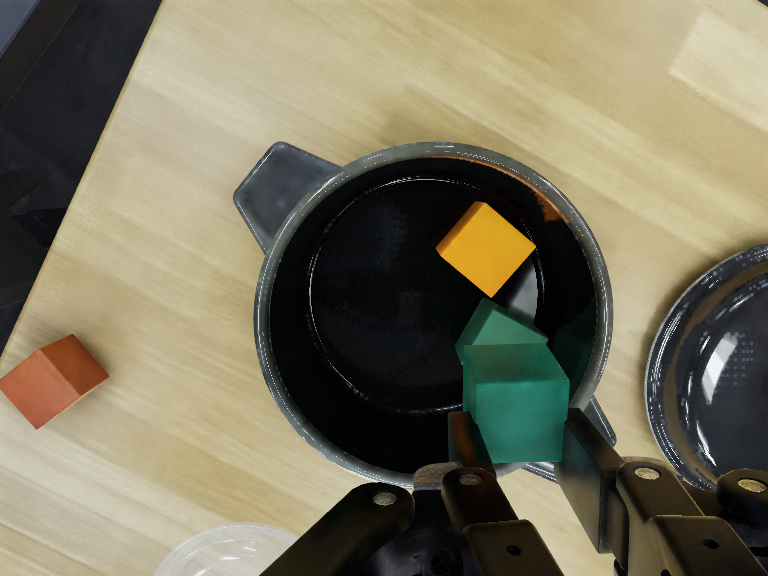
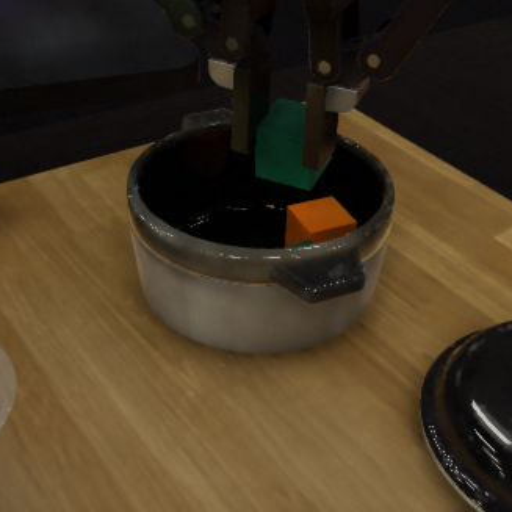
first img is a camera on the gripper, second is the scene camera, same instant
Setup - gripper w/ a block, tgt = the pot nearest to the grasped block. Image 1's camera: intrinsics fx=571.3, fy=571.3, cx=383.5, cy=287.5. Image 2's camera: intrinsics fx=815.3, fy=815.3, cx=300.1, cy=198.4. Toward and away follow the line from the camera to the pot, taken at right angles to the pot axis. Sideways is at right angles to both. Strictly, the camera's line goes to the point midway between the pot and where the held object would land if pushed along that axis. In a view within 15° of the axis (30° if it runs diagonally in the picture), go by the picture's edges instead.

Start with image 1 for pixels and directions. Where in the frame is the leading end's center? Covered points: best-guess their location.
(503, 380)
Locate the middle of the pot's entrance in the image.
(433, 327)
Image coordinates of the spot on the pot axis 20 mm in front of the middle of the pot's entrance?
(437, 343)
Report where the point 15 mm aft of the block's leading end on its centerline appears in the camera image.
(512, 404)
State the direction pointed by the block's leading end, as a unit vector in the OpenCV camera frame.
[0.01, -0.31, 0.95]
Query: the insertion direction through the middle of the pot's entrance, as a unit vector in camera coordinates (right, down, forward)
[0.02, -0.17, 0.98]
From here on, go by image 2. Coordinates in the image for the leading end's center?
(294, 167)
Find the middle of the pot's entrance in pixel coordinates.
(262, 176)
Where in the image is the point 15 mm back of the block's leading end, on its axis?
(294, 139)
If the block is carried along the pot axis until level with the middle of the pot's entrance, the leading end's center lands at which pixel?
(292, 201)
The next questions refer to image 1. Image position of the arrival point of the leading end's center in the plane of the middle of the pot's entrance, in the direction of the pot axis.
(493, 363)
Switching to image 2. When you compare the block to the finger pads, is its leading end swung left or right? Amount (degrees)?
0°
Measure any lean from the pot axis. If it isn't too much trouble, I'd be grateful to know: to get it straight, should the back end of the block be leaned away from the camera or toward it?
Away
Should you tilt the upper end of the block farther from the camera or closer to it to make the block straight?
farther
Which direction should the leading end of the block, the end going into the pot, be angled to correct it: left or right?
left
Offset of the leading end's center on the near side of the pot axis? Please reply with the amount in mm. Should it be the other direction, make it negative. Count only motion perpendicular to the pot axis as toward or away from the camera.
20.2
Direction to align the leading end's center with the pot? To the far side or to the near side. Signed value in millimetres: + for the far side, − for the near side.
20.2
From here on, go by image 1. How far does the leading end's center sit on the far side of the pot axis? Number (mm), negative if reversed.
20.3
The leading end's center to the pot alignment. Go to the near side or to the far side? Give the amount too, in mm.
20.3 mm to the near side
